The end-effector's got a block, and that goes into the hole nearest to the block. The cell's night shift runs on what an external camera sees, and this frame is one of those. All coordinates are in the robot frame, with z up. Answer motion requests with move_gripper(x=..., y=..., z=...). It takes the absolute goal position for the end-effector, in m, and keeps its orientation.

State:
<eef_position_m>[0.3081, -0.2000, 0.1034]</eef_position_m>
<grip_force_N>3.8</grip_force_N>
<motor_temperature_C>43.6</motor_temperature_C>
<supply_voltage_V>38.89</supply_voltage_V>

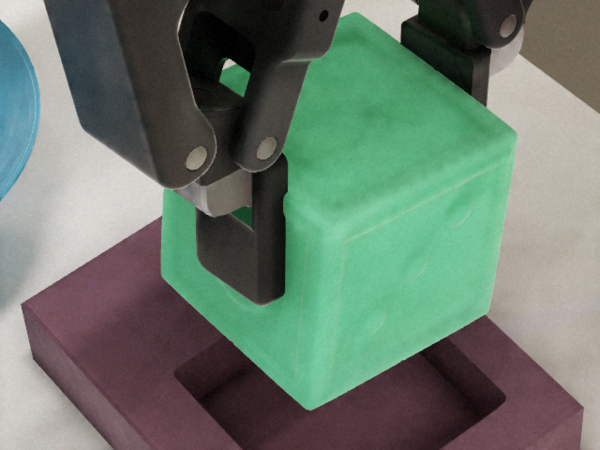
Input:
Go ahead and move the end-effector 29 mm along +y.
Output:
move_gripper(x=0.3081, y=-0.1710, z=0.1034)

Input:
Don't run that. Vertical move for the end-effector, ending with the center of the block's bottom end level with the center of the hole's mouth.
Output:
move_gripper(x=0.3081, y=-0.2000, z=0.0691)
